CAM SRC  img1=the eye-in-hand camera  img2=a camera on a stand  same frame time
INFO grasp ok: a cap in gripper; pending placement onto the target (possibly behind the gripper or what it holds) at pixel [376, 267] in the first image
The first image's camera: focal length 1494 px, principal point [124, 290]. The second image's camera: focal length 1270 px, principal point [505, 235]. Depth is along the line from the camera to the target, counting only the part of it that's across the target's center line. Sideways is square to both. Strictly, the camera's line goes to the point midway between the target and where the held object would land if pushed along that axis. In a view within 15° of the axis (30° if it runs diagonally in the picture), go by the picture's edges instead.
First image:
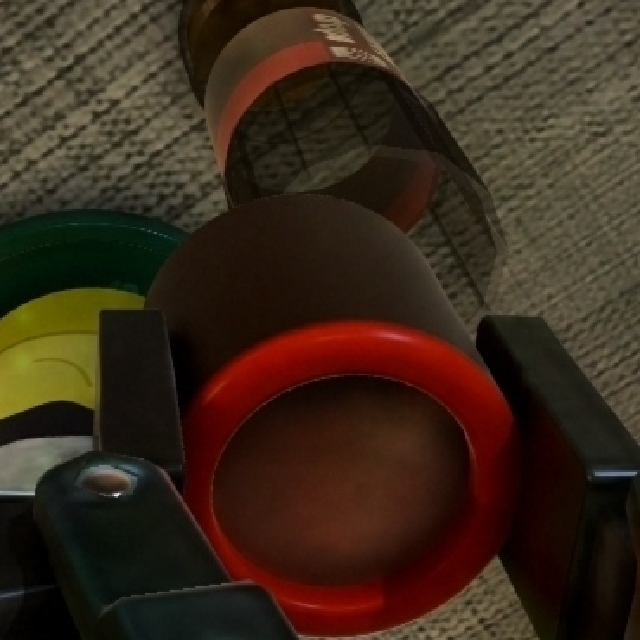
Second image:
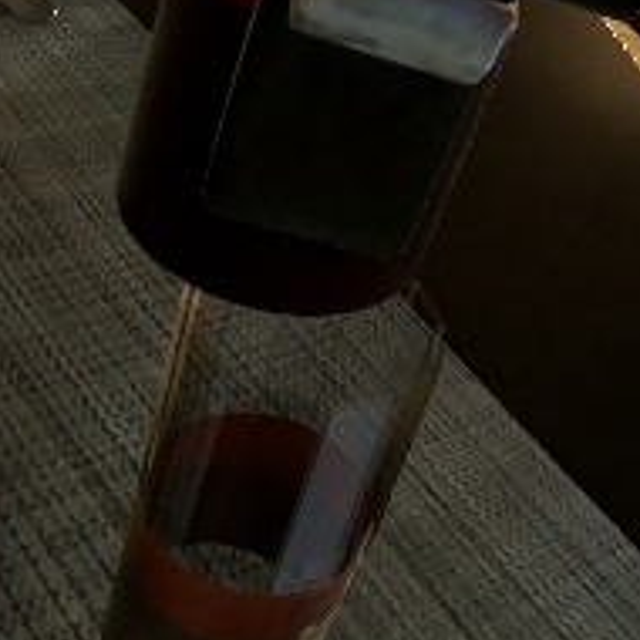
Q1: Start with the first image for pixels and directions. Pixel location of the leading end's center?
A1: [291, 337]
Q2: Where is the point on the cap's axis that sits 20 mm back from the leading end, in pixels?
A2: [313, 417]
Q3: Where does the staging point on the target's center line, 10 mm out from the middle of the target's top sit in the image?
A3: [391, 303]
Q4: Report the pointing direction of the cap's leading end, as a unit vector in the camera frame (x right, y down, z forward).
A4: [-0.02, -0.42, 0.91]
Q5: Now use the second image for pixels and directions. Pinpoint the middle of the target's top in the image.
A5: [317, 312]
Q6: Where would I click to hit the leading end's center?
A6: [274, 213]
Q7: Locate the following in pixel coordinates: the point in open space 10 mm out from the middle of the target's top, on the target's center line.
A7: [337, 250]
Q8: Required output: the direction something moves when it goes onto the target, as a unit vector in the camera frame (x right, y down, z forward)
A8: [-0.31, 0.76, 0.56]
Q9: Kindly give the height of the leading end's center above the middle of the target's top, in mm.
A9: 5.2 mm
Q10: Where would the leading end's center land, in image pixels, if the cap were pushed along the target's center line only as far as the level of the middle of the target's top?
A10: [265, 245]
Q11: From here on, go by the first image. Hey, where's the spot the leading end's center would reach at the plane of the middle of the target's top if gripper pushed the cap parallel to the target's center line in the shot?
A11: [286, 318]
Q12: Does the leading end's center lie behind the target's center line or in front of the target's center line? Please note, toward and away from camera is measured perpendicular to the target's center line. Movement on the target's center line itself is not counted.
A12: Behind
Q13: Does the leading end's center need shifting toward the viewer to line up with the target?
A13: Yes
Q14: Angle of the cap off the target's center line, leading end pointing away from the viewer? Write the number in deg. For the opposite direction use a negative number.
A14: +1
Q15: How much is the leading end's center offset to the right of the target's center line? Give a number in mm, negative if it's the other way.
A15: -12.9
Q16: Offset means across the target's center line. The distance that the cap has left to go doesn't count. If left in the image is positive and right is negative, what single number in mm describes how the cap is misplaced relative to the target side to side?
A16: +12.9 mm
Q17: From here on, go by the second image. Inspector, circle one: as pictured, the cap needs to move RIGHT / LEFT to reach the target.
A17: Right
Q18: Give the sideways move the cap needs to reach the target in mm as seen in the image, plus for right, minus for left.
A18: +8.5 mm
